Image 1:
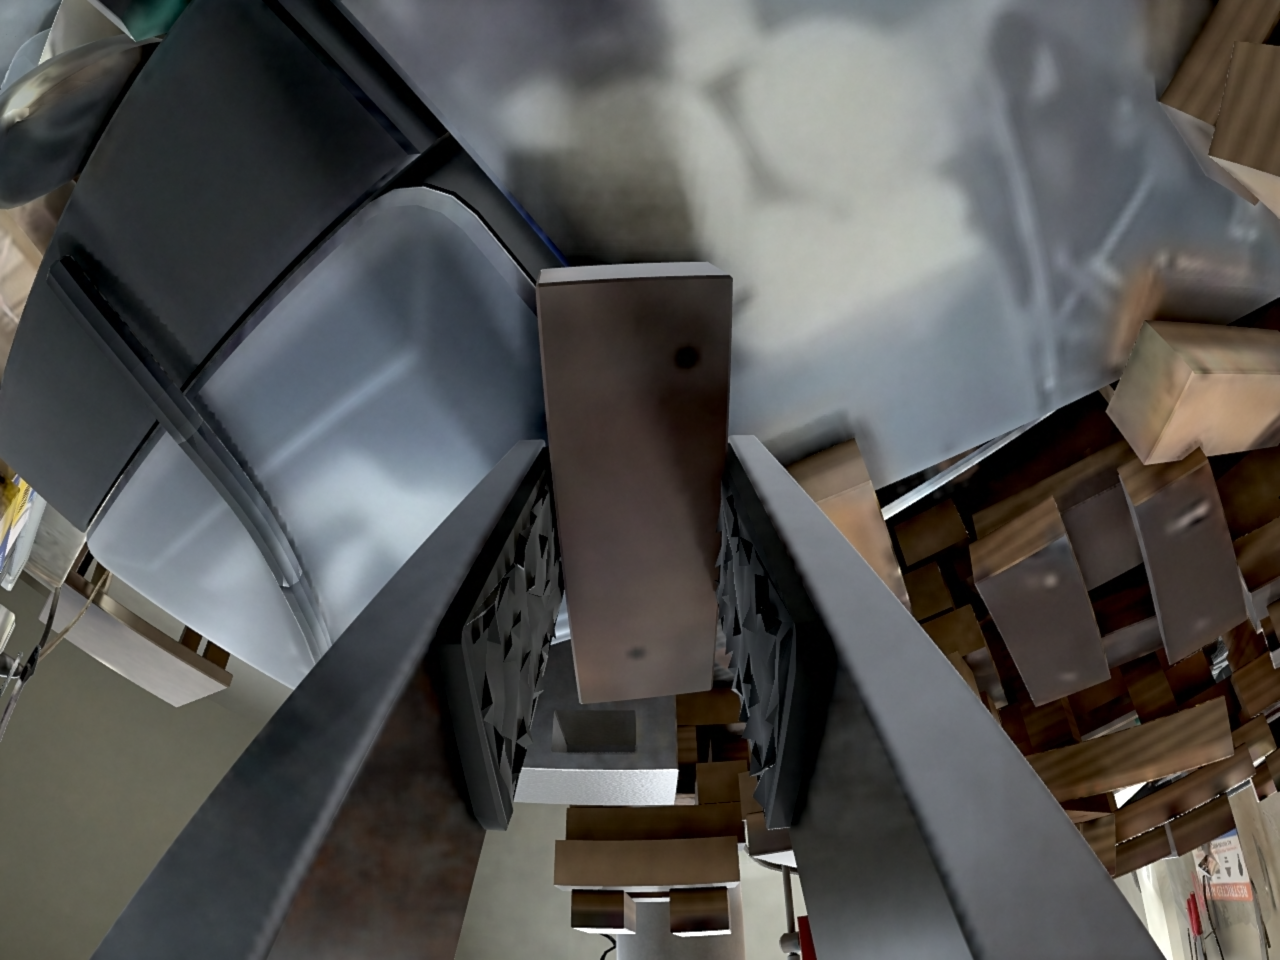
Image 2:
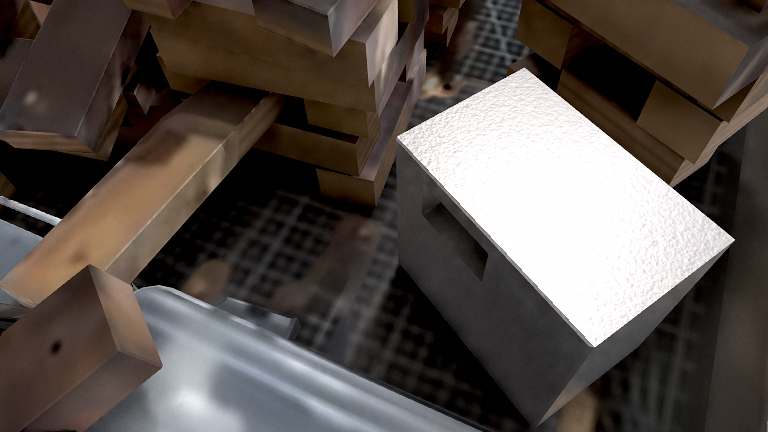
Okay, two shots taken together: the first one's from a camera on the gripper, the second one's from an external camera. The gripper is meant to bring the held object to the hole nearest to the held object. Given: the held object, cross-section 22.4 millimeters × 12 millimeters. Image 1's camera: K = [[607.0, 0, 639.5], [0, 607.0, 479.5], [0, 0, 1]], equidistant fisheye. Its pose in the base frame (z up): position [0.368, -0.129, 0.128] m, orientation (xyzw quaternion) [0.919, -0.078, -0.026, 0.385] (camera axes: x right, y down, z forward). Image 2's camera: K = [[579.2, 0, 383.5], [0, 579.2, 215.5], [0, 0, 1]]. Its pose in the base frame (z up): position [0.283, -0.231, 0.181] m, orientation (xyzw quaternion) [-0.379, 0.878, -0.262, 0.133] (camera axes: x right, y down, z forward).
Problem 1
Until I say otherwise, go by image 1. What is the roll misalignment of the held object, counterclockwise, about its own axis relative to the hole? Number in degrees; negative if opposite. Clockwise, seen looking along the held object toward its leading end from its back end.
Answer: 7
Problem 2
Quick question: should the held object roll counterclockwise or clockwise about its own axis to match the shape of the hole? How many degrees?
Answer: 7° clockwise
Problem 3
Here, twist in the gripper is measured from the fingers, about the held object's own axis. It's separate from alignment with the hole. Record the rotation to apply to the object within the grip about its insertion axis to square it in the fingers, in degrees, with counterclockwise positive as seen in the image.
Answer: -7°
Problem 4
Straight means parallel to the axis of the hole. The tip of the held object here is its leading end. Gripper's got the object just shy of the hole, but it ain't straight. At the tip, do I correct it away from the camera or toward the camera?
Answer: Away
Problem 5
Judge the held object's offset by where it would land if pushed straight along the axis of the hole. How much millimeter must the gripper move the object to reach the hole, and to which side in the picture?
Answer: 12 mm to the left
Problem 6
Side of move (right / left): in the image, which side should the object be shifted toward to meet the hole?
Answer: Left
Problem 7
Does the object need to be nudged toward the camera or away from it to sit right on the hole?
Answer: Away from it
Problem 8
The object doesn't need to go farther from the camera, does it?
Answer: Yes, it does.
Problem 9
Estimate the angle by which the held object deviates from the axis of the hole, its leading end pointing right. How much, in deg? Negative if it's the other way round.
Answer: -2
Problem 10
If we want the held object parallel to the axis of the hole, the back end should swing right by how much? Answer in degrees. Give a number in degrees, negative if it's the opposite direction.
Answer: -2
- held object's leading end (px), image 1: (642, 673)
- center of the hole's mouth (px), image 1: (594, 731)
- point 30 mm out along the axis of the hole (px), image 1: (583, 688)
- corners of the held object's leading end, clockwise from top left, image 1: (576, 656), (698, 643), (712, 691), (579, 705)
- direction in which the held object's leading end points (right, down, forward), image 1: [0.02, 0.88, 0.47]
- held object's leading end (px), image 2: (126, 313)
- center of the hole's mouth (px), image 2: (452, 232)
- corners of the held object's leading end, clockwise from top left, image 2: (88, 262), (131, 285), (165, 367), (119, 349)
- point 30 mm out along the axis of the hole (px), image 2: (344, 299)
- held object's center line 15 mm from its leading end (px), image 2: (63, 363)
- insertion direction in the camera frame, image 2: [0.82, -0.48, 0.29]
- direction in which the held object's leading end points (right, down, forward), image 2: [0.78, -0.63, 0.04]
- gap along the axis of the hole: 6.9 cm
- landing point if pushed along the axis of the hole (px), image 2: (416, 151)
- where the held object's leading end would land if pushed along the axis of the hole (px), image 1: (646, 781)
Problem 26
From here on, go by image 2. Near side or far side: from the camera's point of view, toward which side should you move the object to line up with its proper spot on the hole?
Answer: Far side
